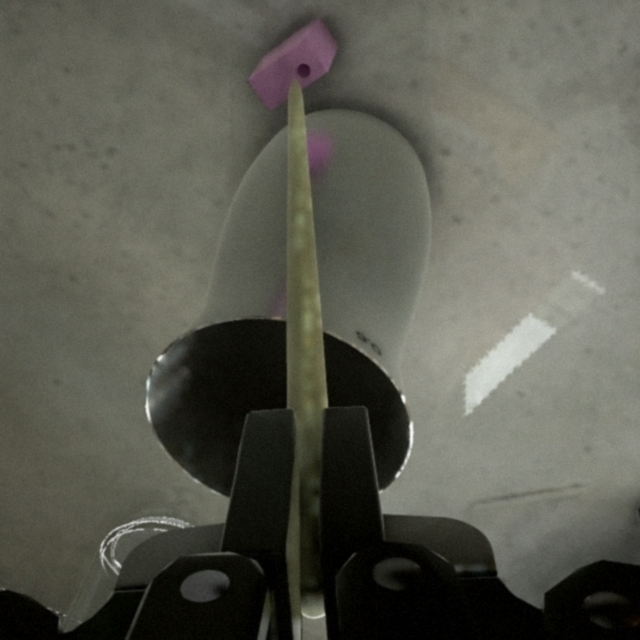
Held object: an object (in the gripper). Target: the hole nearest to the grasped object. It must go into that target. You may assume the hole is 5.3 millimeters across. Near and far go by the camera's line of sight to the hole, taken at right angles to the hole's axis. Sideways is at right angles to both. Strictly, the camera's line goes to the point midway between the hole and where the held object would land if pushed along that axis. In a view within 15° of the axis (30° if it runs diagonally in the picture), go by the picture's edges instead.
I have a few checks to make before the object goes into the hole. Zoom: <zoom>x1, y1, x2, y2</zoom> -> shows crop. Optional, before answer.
<zoom>240, 30, 340, 130</zoom>
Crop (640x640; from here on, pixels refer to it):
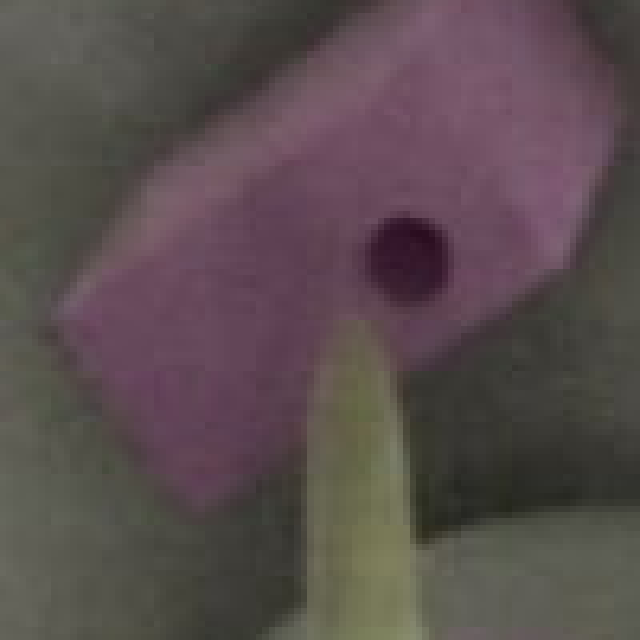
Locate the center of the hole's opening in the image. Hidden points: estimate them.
(407, 260)
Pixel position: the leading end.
(351, 333)
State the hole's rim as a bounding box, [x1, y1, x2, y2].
[363, 216, 451, 305]
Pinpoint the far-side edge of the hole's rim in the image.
(387, 299)
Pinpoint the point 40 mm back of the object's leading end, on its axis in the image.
(361, 568)
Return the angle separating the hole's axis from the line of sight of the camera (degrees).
20.4 deg
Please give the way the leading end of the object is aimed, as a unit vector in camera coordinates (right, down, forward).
[-0.04, -0.57, 0.82]
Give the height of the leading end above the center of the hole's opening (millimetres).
6 mm
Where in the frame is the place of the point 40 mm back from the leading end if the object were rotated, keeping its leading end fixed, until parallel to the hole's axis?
(220, 586)
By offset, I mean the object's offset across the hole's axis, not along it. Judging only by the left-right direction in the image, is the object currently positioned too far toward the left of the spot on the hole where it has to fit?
Yes
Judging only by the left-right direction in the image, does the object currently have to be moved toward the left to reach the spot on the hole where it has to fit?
No
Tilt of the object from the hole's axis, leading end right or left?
Left
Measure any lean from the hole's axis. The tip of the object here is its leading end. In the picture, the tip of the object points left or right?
left
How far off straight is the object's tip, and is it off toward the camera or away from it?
6.5°, away from the camera
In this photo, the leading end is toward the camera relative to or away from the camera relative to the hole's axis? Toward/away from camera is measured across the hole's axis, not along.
Away
